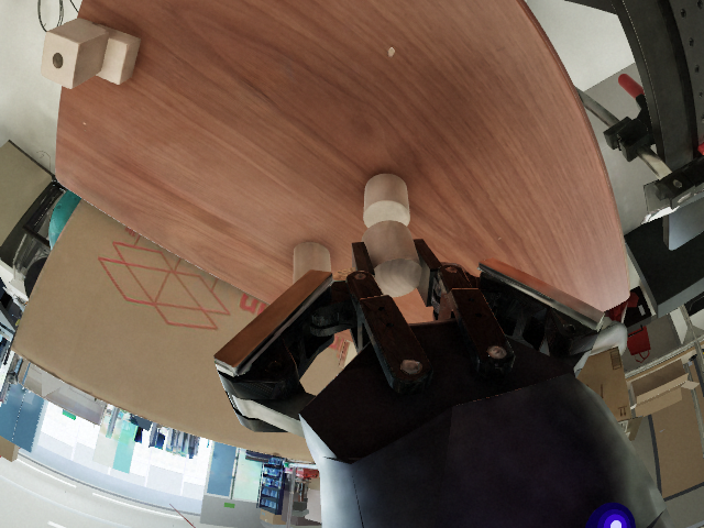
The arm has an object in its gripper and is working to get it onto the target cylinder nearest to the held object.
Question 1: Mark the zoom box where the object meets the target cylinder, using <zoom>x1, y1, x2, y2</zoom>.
<zoom>340, 170, 490, 320</zoom>
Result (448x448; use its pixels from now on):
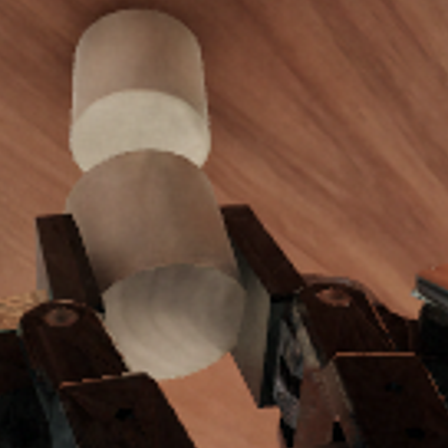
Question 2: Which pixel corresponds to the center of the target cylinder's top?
[140, 145]
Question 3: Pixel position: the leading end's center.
[139, 209]
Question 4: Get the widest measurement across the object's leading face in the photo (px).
151 px
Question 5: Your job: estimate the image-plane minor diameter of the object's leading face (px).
112 px
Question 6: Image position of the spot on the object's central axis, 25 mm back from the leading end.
[163, 304]
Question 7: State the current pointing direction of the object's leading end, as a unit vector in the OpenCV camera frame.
[-0.09, -0.70, 0.71]
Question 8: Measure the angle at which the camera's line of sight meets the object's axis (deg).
41 deg
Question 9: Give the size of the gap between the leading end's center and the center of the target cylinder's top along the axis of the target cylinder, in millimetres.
20 mm
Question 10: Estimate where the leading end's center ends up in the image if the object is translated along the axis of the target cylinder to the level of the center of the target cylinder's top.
[138, 138]
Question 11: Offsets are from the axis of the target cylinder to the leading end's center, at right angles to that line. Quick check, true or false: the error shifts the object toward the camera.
True
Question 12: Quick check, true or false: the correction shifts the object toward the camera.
False
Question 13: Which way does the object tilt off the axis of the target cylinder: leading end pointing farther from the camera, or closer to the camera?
farther
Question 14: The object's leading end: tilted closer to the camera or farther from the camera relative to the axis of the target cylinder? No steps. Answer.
farther
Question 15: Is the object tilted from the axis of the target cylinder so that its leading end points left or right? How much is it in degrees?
left, 9 deg
